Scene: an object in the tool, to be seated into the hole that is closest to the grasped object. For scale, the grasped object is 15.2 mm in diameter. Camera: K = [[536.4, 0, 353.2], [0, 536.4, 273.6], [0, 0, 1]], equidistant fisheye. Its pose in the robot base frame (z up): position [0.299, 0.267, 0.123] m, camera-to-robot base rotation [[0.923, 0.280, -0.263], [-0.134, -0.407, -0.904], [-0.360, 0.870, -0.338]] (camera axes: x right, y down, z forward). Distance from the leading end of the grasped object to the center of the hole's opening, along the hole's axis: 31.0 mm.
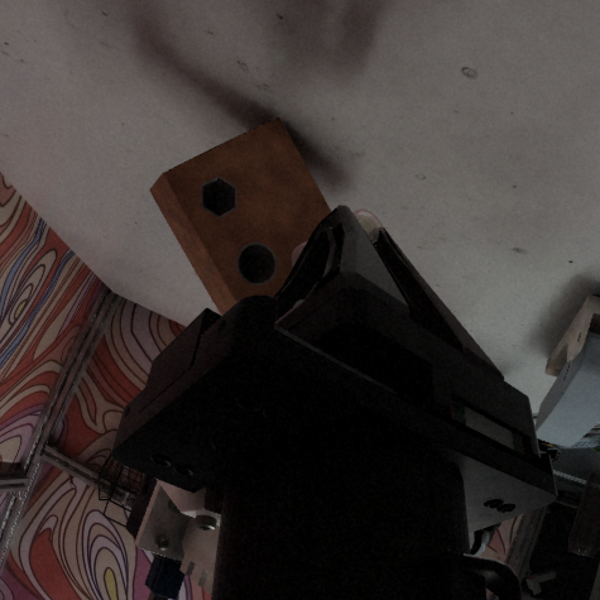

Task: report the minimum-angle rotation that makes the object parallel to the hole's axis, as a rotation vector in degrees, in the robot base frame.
[11, -11, 2]
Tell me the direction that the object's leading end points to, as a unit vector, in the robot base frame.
[-0.69, -0.67, 0.27]
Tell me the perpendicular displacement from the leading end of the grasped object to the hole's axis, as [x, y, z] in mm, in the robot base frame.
[-6.5, 6.2, 1.0]
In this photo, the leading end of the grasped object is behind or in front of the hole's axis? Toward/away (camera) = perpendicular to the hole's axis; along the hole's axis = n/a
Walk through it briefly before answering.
Leading end at (307, 263), hole at (257, 263)
Gap along the axis ≈ 31.0 mm
Pushed straight in, it lands at (274, 271)
Its miss has a component of 14.9 px away from the viewer
Scale that way ≈ 2.07 px/mm
Offset = 14.9 / 2.07 = 7.2 mm
Final answer: behind
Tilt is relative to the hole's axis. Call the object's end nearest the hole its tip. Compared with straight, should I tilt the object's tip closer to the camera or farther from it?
Farther from the camera.
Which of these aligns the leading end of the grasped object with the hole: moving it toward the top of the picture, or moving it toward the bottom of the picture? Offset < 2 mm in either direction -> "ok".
up
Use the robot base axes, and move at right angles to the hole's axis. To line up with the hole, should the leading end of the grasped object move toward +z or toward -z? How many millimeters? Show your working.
Move toward the bottom of the picture ≈ -5.5 mm, along [0.50, -0.48, 0.72]
Move away from the viewer ≈ -7.2 mm, along [0.52, -0.49, -0.69]
z: -5.5 × 0.72 + -7.2 × -0.69 = 1.0 mm
Final answer: 1.0 mm +z
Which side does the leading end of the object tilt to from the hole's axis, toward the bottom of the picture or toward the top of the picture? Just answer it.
down
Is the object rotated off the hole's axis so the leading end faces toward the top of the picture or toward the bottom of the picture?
down
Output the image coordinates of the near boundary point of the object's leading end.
(292, 266)
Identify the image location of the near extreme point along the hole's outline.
(239, 268)
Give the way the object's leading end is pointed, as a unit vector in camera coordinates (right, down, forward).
[-0.65, 0.31, 0.70]
